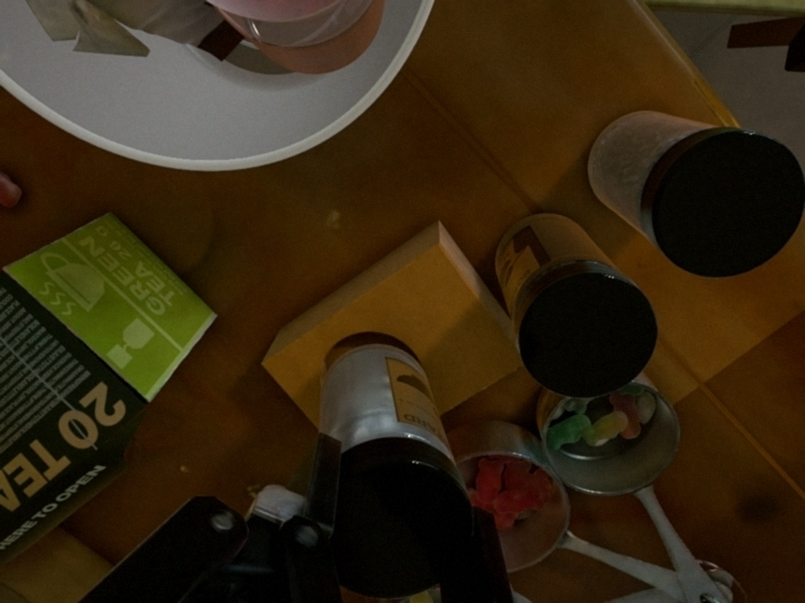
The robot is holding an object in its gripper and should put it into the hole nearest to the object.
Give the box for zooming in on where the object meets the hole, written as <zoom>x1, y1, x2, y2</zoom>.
<zoom>190, 193, 600, 603</zoom>
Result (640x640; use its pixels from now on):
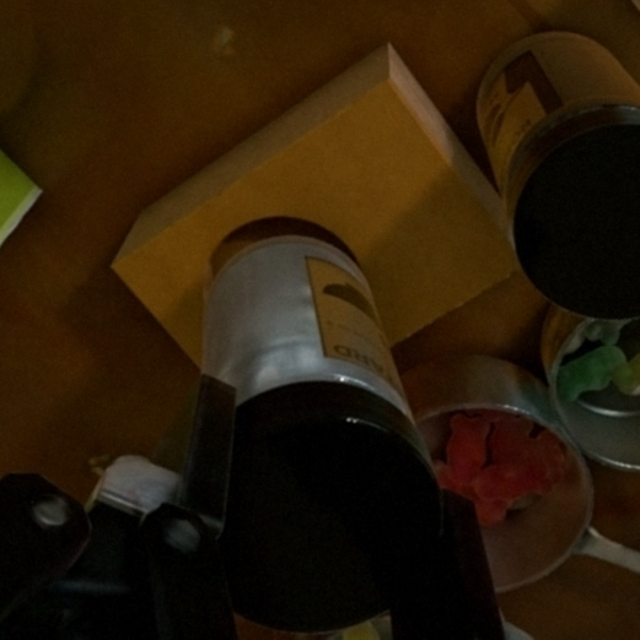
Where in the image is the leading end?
(288, 311)
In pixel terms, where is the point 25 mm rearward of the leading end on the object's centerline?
(294, 356)
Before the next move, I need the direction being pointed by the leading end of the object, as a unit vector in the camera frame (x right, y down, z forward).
[-0.10, -0.29, 0.95]
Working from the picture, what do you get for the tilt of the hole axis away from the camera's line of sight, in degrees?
28
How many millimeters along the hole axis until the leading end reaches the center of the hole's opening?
16 mm
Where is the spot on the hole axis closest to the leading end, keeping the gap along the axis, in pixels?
(278, 318)
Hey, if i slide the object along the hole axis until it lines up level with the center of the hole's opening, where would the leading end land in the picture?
(293, 283)
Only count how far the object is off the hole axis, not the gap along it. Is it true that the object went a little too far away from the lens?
No
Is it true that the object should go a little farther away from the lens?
Yes
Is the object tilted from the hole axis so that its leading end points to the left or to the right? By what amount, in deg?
7° left
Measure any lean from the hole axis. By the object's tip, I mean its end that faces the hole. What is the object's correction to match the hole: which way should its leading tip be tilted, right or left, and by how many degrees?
Right, 7 degrees
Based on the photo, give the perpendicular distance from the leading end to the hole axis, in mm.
3
